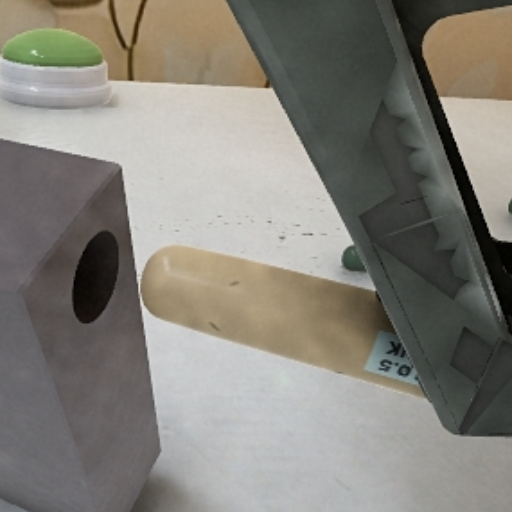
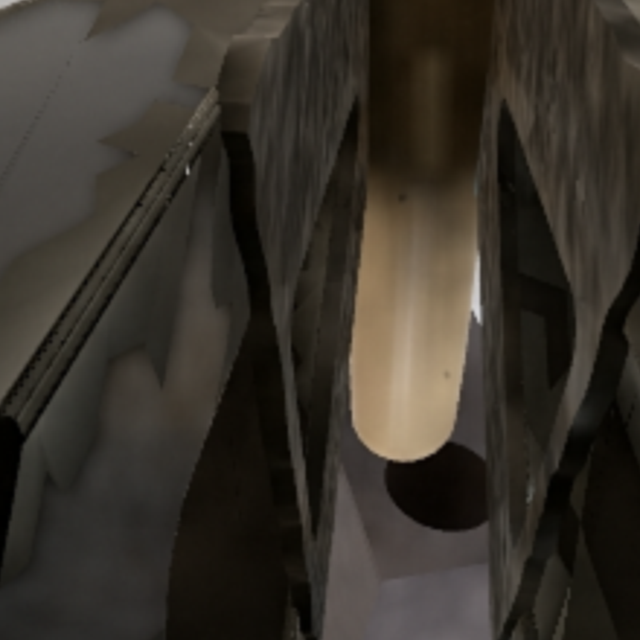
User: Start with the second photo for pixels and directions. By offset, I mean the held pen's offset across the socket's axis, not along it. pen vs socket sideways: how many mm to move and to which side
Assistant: 5.3 mm, right

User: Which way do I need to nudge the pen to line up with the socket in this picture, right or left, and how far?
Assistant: Right, 5.3 mm

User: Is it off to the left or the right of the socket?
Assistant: left

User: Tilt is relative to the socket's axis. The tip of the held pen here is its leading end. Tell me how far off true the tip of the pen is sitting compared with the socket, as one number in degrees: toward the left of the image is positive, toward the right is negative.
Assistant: -10°

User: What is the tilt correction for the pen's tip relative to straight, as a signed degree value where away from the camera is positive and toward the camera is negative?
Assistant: +3°

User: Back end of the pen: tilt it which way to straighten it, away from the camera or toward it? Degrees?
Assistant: Toward the camera, 3°

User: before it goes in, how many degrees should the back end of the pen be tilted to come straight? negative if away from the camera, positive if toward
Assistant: +3°
